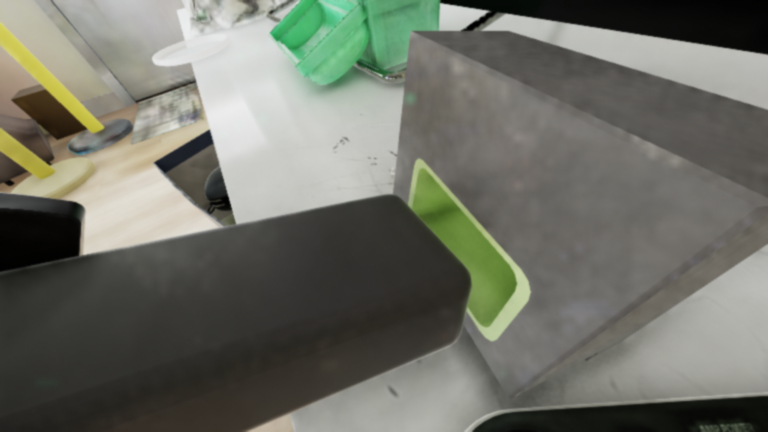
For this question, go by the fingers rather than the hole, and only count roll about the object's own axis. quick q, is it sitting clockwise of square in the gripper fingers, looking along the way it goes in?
no
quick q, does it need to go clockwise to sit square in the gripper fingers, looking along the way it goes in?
yes
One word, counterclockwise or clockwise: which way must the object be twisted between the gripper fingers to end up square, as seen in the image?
clockwise
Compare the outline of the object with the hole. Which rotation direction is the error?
Counterclockwise
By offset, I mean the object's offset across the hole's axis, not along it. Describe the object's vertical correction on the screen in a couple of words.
Move it up
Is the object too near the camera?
No
